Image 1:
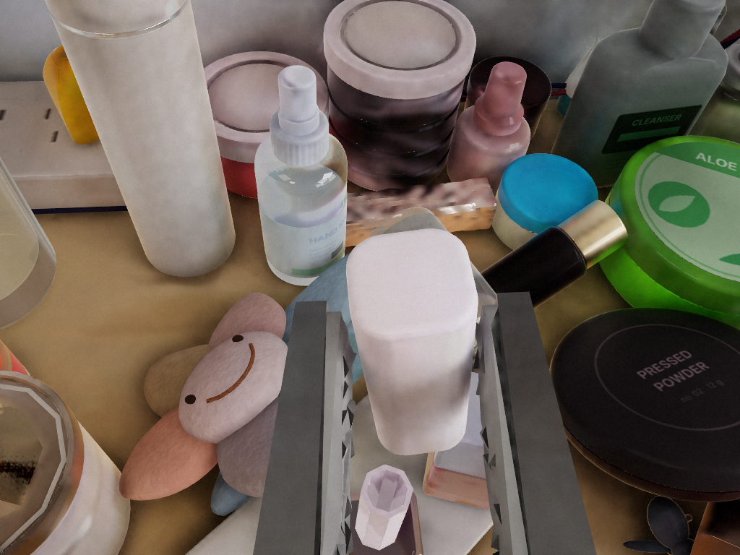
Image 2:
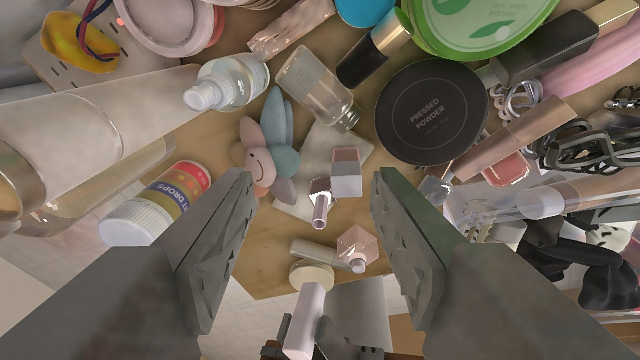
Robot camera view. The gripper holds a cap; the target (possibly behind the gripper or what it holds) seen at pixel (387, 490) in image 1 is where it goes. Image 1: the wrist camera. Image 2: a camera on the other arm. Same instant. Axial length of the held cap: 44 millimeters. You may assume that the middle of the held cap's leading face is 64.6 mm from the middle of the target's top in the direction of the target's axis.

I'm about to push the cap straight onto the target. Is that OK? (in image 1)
No. Swing the cap's back end 8 degrees right and 3 degrees away from the camera, pivoting on its leading end. Move the cap 2 mm left and 4 mm away from the camera. Then push it straight on.
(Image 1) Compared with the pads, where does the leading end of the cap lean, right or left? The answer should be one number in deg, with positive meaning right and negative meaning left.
0
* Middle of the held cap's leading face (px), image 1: (418, 411)
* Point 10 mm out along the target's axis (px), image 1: (390, 479)
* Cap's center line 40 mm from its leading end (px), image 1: (410, 292)
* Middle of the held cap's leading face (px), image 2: (313, 288)
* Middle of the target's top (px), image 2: (318, 224)
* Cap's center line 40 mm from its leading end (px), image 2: (297, 349)
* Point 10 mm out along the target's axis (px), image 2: (317, 231)
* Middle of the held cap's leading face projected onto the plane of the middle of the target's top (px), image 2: (321, 227)
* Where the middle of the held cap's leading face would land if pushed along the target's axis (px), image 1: (390, 506)
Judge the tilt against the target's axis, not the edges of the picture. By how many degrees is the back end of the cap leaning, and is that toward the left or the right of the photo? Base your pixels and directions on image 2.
7°, toward the left.
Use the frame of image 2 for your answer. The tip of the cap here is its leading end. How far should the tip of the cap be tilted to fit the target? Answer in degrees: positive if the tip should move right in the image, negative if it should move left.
-7°
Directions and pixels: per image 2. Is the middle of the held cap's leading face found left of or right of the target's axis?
Right
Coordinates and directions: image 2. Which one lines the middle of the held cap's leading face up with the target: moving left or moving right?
Left
